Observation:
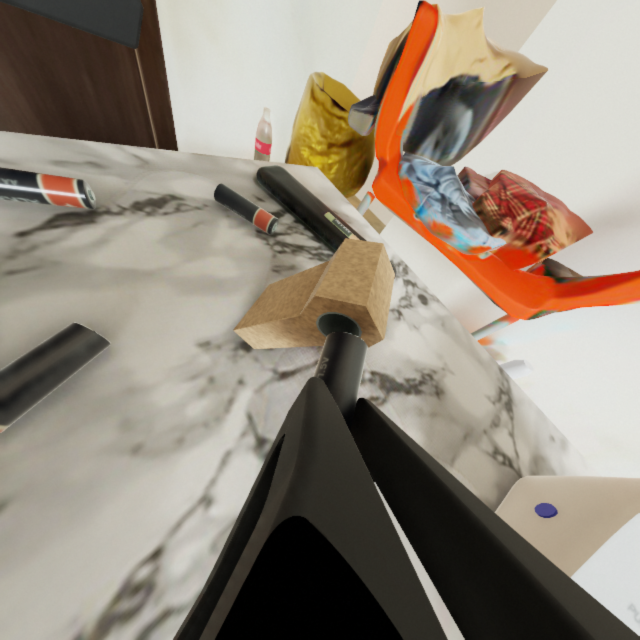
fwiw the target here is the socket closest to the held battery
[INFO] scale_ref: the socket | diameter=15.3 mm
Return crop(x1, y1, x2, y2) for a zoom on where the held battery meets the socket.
crop(280, 300, 430, 450)
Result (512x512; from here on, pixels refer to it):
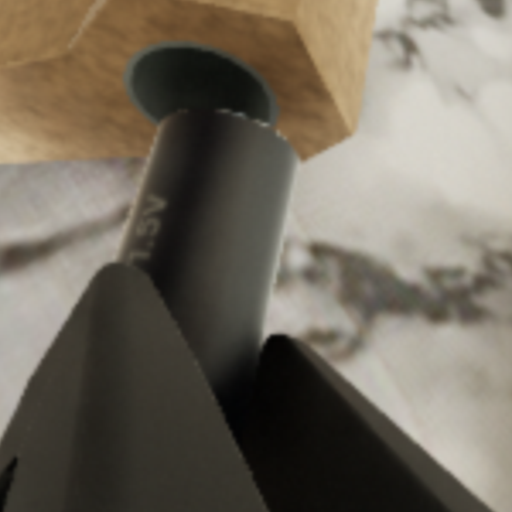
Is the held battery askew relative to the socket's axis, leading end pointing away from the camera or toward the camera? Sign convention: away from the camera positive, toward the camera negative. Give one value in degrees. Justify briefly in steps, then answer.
If it were straight, the held battery would be seen about 56° from end-on
It's seen about 63° from end-on
Its rear end leans 63 - 56 = 7° away from the camera, so its leading end points toward the camera
Answer: -7
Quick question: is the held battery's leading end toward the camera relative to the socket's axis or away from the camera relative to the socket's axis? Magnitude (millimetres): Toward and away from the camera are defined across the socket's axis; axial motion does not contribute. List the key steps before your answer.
Leading end at (228, 143), socket at (198, 97)
Gap along the axis ≈ 5.6 mm
Pushed straight in, it lands at (241, 100)
Its miss has a component of 10.9 px toward the camera
Scale that way ≈ 5.83 px/mm
Offset = 10.9 / 5.83 = 1.9 mm
Answer: toward, 1.9 mm
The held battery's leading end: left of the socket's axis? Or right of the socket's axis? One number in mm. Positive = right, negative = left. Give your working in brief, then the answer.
Leading end at (228, 143), socket at (198, 97)
Gap along the axis ≈ 5.6 mm
Pushed straight in, it lands at (241, 100)
Its miss has a component of 41.7 px right
Scale that way ≈ 9.61 px/mm
Offset = 41.7 / 9.61 = 4.3 mm
Answer: +4.3
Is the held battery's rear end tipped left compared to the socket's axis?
no
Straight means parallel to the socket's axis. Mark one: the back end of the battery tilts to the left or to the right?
right
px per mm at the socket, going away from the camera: 5.7
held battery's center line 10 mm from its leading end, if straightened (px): (201, 232)
